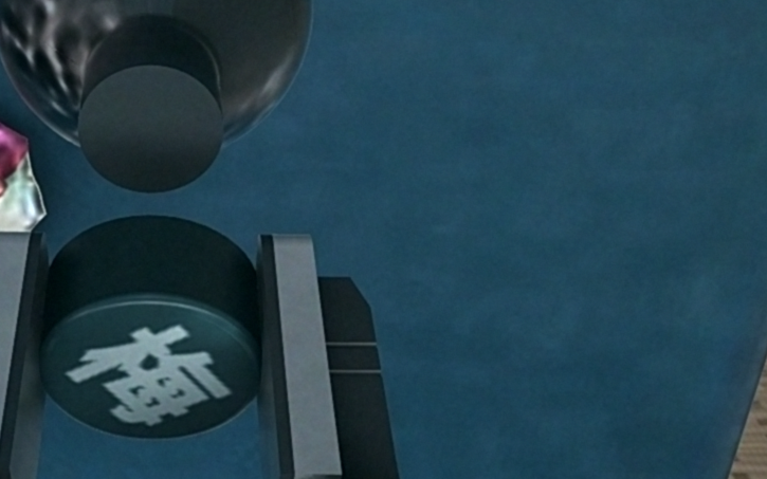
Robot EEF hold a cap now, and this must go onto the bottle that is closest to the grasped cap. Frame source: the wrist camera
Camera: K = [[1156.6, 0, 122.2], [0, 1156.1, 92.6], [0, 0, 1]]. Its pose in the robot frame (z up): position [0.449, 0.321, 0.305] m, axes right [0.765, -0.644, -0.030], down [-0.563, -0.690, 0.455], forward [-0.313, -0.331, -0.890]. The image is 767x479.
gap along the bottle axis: 35.0 mm
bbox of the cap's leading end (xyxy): [46, 214, 258, 356]
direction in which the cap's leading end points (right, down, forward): [0.04, -0.63, 0.78]
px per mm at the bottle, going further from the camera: 5.3
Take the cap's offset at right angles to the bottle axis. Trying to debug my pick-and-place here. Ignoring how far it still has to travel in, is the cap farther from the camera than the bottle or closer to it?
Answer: Farther
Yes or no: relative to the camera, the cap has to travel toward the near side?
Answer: Yes
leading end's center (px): (152,289)
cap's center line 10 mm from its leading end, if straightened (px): (151,335)
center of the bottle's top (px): (150,131)
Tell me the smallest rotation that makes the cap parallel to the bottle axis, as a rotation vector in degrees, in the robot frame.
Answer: [-9, 8, 0]
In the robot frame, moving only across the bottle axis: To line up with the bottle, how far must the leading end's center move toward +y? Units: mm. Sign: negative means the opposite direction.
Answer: 4.9
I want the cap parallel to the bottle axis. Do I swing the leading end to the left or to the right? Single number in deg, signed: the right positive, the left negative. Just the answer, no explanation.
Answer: 0
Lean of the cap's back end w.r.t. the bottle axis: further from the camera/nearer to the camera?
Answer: further
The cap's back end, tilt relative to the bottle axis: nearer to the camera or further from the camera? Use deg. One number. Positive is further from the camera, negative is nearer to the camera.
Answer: 12
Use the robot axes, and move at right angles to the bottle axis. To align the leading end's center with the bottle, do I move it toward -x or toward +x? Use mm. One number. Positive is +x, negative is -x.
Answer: 3.4
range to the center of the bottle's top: 19.0 cm
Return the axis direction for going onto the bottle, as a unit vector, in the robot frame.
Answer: [0.00, 0.00, -1.00]
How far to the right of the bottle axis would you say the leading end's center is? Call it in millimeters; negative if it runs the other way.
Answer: 0.6
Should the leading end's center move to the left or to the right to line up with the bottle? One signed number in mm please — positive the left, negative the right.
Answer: 0.6
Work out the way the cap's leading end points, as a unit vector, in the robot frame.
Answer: [0.14, 0.15, -0.98]
